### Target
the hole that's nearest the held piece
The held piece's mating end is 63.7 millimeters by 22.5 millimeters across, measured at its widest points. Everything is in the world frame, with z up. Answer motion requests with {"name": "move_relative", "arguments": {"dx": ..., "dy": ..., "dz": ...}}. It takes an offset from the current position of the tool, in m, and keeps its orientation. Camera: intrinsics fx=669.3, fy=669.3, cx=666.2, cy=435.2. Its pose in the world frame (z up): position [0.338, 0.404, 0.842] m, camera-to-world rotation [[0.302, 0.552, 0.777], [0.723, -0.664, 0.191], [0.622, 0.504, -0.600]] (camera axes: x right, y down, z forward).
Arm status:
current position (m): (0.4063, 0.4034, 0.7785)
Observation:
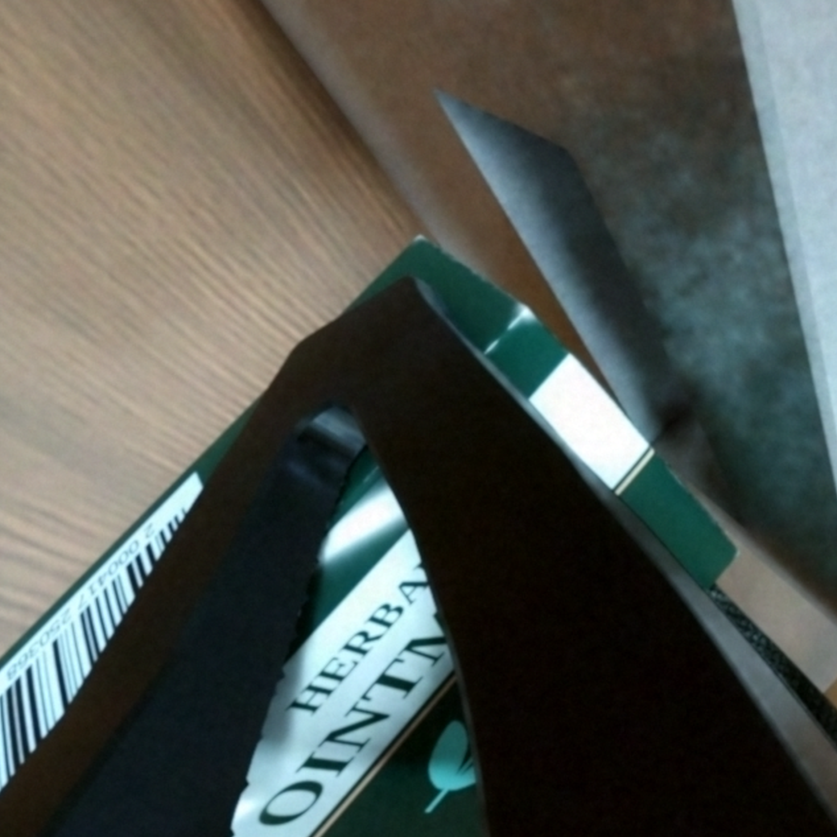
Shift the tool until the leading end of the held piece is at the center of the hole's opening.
{"name": "move_relative", "arguments": {"dx": -0.0058, "dy": 0.0061, "dz": -0.0025}}
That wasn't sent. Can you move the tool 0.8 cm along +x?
{"name": "move_relative", "arguments": {"dx": 0.0080, "dy": 0.0000, "dz": 0.0000}}
